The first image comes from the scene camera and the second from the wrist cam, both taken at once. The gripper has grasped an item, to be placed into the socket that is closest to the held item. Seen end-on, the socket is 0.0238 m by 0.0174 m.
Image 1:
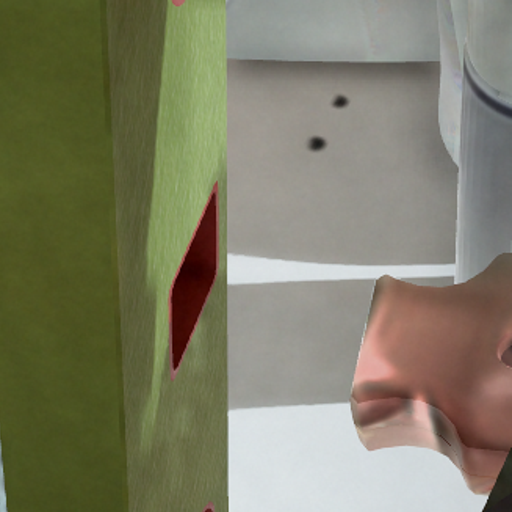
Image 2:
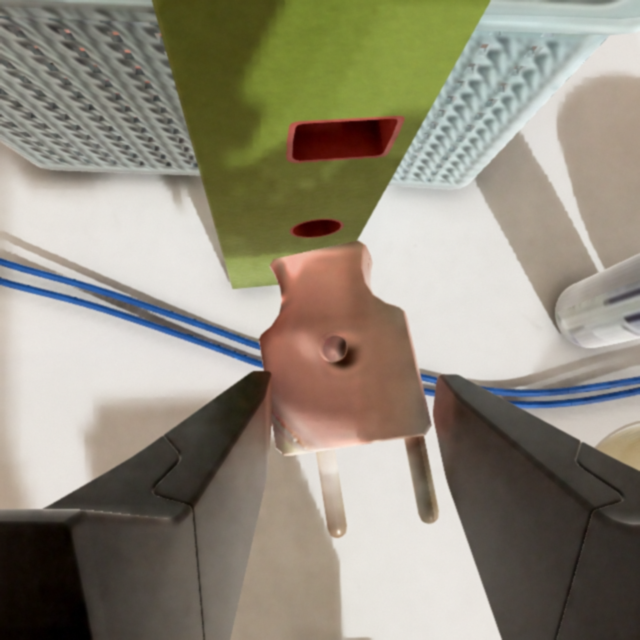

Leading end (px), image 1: [366, 362]
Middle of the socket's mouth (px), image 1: [194, 281]
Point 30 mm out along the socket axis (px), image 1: [395, 318]
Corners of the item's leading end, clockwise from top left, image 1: [372, 268], [387, 322], [359, 455], [342, 404]
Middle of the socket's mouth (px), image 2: [342, 141]
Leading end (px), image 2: [321, 258]
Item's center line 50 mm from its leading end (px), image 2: [356, 483]
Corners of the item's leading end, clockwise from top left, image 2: [265, 256], [364, 234], [373, 259], [285, 278]
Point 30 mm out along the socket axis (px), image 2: [359, 262]
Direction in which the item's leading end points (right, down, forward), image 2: [-0.14, -0.95, 0.27]
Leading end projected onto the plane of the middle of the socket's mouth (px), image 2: [307, 146]
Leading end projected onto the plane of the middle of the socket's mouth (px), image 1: [179, 326]
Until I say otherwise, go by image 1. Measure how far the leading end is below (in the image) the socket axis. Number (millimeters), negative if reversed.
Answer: 7
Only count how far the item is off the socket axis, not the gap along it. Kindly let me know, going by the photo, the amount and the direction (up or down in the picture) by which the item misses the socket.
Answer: Down, 7 mm
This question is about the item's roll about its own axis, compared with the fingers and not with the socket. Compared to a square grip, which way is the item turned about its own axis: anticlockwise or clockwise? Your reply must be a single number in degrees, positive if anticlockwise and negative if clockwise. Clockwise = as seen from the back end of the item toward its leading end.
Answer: 14
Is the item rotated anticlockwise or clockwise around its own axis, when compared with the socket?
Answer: Anticlockwise
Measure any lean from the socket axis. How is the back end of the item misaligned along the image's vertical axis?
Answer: Tilted up
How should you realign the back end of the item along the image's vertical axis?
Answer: Tilt it down
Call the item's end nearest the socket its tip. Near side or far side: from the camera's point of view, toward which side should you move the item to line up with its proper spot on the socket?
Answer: Far side
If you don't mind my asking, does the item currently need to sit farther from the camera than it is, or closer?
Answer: farther
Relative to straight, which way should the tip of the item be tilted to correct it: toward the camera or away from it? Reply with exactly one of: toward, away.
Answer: toward
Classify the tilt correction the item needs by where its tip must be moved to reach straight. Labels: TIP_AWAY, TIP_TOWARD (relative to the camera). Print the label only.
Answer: TIP_TOWARD
